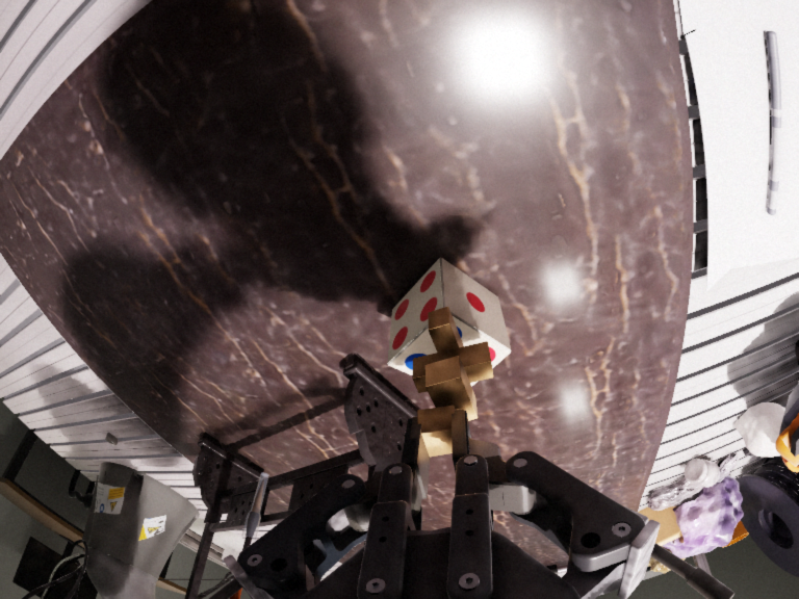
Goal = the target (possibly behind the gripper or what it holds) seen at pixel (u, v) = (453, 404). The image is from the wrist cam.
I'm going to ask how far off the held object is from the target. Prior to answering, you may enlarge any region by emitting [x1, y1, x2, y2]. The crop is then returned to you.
[350, 350, 500, 500]
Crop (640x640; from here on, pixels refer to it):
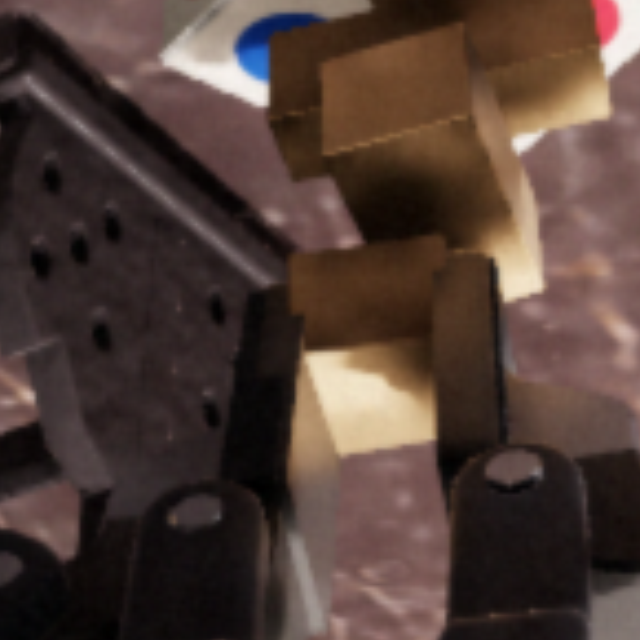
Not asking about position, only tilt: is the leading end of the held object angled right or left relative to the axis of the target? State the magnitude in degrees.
Left, 1°
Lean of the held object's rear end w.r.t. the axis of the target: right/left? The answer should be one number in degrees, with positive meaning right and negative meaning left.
1
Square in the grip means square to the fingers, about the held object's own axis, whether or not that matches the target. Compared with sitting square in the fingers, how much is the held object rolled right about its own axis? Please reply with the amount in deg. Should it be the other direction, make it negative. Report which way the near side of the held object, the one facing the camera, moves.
-3
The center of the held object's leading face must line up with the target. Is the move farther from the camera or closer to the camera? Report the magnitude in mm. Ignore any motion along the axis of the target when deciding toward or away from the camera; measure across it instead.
Closer, 3.8 mm
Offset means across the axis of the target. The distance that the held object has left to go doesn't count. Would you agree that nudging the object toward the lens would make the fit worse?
No
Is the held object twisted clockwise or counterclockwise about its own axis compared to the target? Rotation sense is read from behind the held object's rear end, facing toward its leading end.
Clockwise
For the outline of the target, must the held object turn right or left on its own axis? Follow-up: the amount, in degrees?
Left, 4°
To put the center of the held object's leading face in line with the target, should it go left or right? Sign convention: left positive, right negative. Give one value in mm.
-6.7
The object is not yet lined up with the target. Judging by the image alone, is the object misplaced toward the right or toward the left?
Toward the left
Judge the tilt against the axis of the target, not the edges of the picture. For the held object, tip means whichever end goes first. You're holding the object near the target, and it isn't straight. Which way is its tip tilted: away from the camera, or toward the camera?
away
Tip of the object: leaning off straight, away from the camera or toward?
Away
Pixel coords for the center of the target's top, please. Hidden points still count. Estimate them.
[439, 231]
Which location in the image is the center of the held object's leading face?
[383, 293]
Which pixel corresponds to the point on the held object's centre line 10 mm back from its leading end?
[387, 362]
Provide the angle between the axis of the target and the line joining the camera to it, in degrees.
52°
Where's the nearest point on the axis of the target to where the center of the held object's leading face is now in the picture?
[441, 271]
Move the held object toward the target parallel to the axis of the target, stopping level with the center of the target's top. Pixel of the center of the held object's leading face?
[382, 254]
